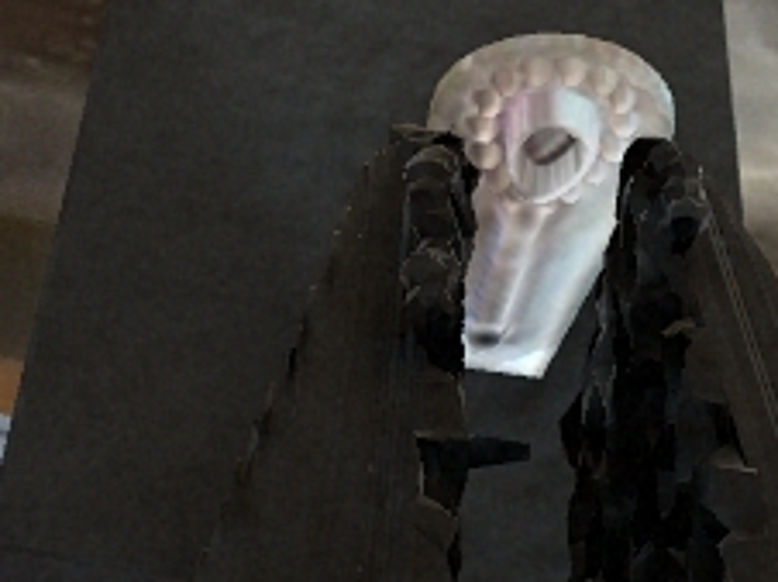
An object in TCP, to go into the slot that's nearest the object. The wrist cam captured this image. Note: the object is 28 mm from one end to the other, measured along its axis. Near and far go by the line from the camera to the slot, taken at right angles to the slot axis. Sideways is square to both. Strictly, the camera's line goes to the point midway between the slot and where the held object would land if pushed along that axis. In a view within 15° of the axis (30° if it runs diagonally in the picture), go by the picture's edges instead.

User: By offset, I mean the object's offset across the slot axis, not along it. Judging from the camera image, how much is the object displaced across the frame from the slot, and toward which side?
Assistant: 1 mm toward the left

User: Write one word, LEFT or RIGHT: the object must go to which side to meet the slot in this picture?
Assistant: RIGHT

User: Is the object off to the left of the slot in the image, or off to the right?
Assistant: It's off to the left.

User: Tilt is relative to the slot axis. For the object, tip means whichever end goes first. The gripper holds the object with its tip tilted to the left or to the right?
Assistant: The tip is tilted to the right.

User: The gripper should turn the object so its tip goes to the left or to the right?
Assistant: So the tip goes to the left.

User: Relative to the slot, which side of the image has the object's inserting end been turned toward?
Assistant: Right

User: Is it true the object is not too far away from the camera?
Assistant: Yes

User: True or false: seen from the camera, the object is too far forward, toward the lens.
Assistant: True

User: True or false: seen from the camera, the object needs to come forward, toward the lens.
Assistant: False
